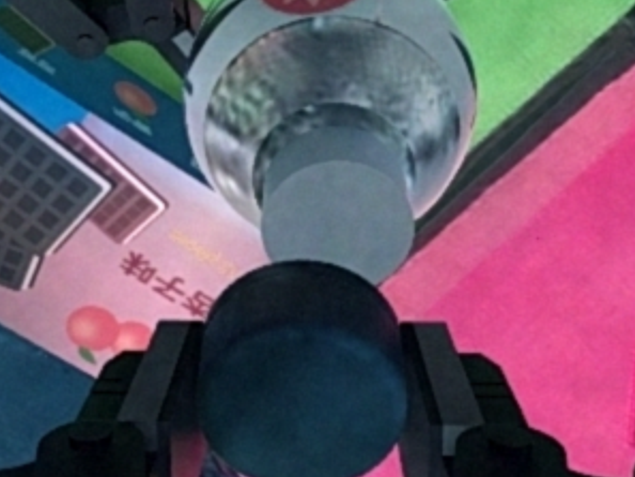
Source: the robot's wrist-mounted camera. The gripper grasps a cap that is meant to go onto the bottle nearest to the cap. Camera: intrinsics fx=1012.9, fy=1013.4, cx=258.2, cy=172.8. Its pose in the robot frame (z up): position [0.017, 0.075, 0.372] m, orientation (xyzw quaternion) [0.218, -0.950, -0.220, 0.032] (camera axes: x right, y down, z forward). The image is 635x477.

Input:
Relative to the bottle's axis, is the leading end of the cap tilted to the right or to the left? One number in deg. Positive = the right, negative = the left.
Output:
1
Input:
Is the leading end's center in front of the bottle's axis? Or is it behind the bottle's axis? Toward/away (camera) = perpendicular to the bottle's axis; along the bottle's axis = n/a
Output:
behind
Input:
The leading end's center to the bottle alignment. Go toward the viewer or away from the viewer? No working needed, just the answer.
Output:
toward
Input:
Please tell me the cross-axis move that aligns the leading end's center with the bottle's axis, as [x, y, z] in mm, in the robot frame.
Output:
[-2.0, -10.2, 0.0]
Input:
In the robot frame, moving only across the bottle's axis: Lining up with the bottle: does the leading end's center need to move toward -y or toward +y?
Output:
-y
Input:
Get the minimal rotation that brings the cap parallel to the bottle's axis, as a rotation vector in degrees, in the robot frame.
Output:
[1, 0, 0]
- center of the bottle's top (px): (337, 230)
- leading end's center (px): (301, 343)
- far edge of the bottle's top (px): (339, 295)
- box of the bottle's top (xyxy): [261, 160, 414, 295]
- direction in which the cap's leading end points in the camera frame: [0.05, -0.44, 0.90]
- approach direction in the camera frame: [0.04, -0.43, 0.90]
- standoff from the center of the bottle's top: 22.4 mm
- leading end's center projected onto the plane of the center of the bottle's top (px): (301, 270)
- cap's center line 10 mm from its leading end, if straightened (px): (301, 382)
